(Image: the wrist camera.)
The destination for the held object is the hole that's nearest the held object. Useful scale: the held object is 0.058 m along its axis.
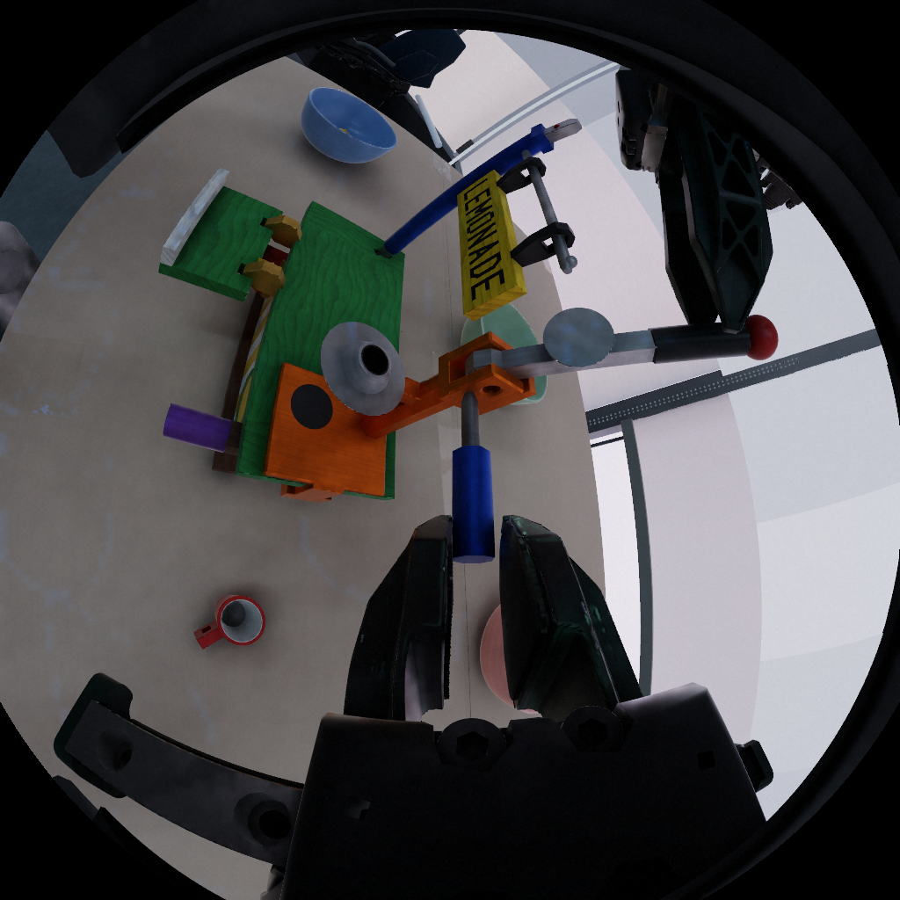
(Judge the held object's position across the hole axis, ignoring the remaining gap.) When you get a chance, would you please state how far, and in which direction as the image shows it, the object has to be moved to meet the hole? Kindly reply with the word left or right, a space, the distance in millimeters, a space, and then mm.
right 8.0 mm

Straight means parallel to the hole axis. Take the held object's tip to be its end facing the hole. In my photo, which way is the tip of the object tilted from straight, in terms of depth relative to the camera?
Away from the camera

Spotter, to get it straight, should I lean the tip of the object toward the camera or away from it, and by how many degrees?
Toward the camera, 12°

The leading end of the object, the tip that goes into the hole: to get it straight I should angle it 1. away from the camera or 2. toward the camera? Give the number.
2
